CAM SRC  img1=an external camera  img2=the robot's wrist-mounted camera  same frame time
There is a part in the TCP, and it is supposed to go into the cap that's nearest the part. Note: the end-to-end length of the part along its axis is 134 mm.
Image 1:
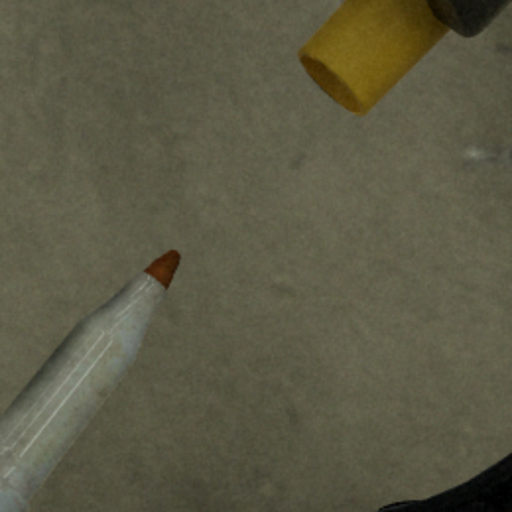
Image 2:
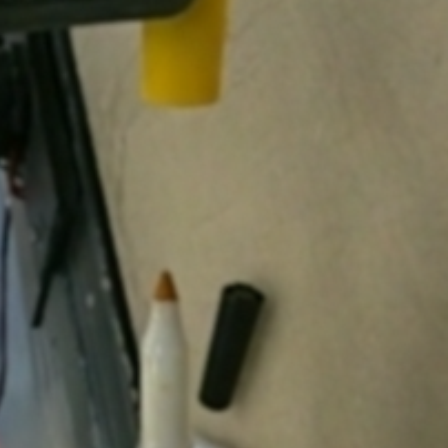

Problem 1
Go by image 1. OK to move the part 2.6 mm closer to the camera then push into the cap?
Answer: No. That move goes the wrong way. Swing the part's tail end 5° left and 3° farther from the camera, pivoting on its leading end. Move the part 2.6 mm farther from the camera. Then slide it straight in.
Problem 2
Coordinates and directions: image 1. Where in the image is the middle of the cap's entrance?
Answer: (330, 84)
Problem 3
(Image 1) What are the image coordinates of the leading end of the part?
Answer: (177, 251)
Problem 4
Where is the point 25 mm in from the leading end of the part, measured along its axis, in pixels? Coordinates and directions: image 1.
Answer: (43, 421)
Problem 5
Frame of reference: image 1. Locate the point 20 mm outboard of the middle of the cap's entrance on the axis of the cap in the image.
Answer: (213, 206)
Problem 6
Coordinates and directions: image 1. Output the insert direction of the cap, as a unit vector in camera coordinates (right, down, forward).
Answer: [0.68, -0.70, 0.22]
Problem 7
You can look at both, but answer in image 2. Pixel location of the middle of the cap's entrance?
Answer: (181, 96)
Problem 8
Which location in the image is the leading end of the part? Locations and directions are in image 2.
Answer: (166, 270)
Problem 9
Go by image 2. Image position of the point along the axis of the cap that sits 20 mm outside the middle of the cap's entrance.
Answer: (178, 223)
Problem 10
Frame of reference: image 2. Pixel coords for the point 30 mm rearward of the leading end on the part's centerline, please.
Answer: (166, 428)
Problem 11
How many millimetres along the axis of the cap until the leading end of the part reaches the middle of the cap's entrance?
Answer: 27.1 mm
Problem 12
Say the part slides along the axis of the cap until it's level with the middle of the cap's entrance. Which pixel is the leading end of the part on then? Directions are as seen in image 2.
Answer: (168, 100)
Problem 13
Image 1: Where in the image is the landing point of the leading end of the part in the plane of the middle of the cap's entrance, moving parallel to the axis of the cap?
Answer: (338, 84)
